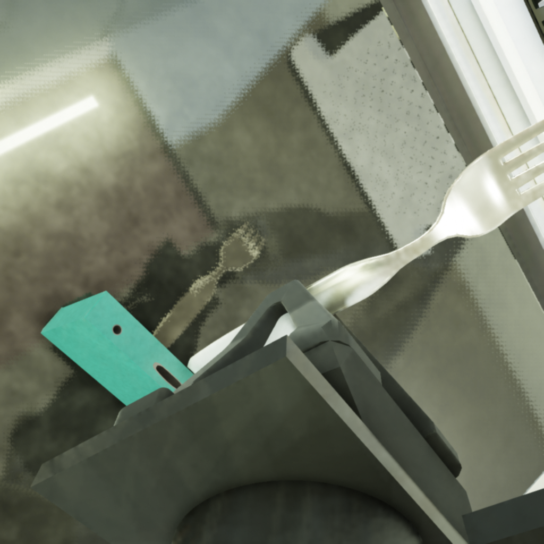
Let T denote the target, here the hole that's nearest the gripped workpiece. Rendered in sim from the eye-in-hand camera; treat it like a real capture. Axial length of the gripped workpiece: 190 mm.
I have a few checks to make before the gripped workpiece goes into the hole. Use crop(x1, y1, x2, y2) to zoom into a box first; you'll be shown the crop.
crop(140, 310, 240, 410)
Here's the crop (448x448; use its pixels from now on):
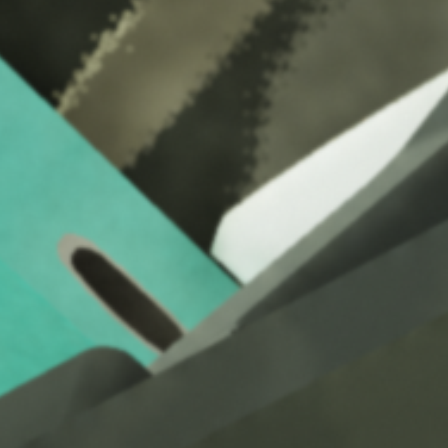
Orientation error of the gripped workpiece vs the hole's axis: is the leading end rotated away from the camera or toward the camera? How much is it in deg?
14° toward
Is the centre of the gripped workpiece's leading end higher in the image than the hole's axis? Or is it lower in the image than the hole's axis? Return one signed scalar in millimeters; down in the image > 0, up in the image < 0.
-1.5
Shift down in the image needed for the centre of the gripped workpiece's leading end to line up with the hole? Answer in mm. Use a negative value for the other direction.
1.5
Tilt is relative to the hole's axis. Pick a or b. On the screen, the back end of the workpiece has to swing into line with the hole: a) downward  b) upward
a
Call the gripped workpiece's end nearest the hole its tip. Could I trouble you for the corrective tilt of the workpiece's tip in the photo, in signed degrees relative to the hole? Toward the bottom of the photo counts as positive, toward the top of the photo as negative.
-16°
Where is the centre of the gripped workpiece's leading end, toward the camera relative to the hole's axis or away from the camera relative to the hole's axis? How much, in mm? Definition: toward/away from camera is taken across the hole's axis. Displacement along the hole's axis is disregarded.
10.0 mm away
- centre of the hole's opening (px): (131, 304)
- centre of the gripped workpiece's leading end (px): (231, 271)
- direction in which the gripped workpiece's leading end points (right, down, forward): [-0.79, 0.48, 0.38]
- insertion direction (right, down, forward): [-0.73, 0.23, 0.64]
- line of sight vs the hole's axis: 37°
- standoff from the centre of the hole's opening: 2.9 mm
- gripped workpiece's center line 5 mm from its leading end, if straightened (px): (264, 266)
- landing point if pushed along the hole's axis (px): (212, 275)
